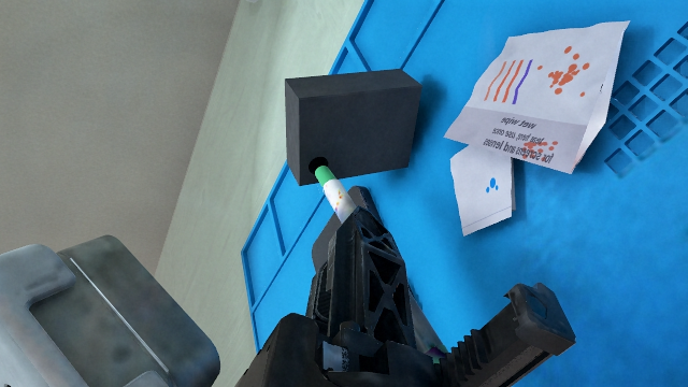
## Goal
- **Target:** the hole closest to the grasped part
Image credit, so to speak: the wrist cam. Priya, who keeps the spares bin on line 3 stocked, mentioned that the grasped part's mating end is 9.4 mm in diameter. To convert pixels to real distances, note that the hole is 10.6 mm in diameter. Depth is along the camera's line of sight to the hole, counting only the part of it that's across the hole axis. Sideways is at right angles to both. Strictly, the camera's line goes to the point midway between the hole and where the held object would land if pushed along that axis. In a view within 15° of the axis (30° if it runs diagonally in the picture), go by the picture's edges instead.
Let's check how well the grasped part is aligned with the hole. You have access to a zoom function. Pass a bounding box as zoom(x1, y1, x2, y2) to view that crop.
zoom(270, 110, 380, 220)
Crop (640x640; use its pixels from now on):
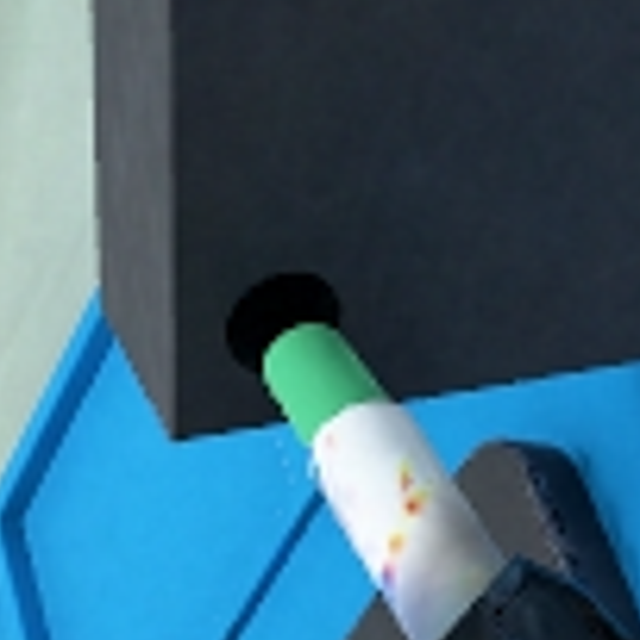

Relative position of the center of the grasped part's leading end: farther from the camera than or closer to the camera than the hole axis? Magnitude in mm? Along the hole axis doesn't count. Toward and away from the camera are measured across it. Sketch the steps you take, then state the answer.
Leading end at (300, 351), hole at (283, 324)
Gap along the axis ≈ 9.1 mm
Pushed straight in, it lands at (265, 296)
Its miss has a component of 33.1 px closer to the camera
Scale that way ≈ 9.2 px/mm
Offset = 33.1 / 9.2 = 3.6 mm
Final answer: 3.6 mm closer

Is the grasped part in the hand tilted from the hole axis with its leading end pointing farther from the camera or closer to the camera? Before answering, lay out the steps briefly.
Leading end at (300, 351)
20 mm back along its center line: (398, 512)
If it were straight, that would be at (384, 487)
The difference has a component of 31.5 px farther from the camera
At about 9.44 px/mm, that's 31.5 / 9.44 = 3.3 mm
Its back end leans asin(3.3 / 20) = 9° that way, so its leading end points closer to the camera
Final answer: closer
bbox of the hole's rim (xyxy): [225, 271, 341, 375]
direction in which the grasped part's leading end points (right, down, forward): [-0.42, -0.67, 0.61]
